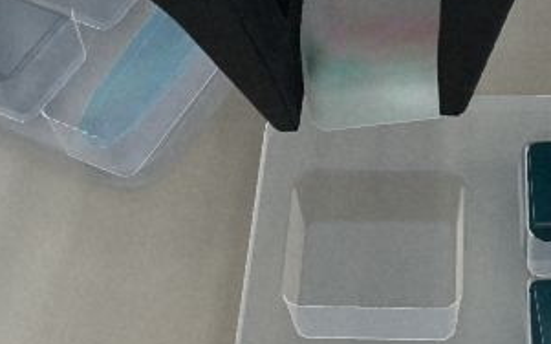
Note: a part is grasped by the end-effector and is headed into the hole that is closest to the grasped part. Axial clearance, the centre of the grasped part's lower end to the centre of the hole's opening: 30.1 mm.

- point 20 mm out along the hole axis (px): (367, 153)
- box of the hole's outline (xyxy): [277, 170, 465, 307]

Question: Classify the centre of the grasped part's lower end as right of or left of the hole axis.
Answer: right

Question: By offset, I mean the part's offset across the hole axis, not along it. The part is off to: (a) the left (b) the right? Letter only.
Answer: b
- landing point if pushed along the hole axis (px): (390, 214)

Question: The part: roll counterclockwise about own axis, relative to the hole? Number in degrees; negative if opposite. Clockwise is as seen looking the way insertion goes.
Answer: 8.9
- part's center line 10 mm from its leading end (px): (377, 24)
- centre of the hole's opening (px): (374, 236)
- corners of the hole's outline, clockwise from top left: (294, 170), (465, 172), (462, 307), (277, 303)
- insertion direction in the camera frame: [0.05, 0.47, 0.88]
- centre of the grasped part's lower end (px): (381, 80)

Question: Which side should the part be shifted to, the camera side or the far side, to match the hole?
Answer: The camera side, 4.1 mm.

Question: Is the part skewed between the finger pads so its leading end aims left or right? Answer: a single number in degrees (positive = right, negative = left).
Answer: 0.0
